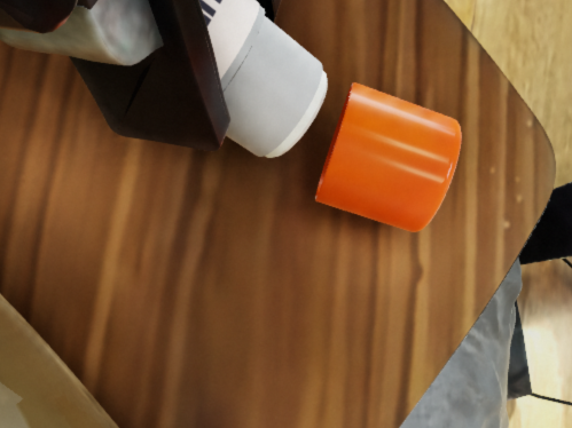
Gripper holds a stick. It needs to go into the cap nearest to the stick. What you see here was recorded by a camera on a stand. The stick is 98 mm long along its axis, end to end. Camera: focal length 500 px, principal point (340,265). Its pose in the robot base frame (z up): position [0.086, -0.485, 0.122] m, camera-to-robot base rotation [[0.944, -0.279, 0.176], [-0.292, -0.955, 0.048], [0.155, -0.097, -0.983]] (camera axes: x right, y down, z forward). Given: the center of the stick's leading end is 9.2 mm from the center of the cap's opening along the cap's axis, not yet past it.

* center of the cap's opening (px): (333,143)
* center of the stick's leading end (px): (297,117)
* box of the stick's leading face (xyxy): [268, 73, 331, 160]
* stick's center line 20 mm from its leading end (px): (220,60)
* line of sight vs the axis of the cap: 88 deg
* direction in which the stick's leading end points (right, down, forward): [0.75, 0.43, 0.51]
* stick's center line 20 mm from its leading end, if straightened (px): (210,87)
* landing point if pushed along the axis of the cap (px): (336,130)
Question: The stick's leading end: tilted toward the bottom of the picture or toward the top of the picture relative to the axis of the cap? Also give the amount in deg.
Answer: down, 16 deg
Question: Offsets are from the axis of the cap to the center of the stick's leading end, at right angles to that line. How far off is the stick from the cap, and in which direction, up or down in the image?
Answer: 2.8 mm up
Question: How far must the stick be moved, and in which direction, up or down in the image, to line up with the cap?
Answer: 2.8 mm down
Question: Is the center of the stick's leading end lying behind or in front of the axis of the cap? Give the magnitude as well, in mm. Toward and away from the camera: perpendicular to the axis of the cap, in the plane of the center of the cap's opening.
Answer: Hard to tell from this view: probably between 20.0 mm in front and 8.0 mm behind. I'd look again from closer, or from another side.
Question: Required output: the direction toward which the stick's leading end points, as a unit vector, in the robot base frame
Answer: [0.67, -0.60, -0.43]
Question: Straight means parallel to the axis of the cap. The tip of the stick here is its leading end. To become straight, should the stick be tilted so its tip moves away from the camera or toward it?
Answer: It should be tilted so its tip moves toward the camera.
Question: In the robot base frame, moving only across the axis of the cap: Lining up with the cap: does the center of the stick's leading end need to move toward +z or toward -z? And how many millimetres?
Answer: +z, 0.3 mm
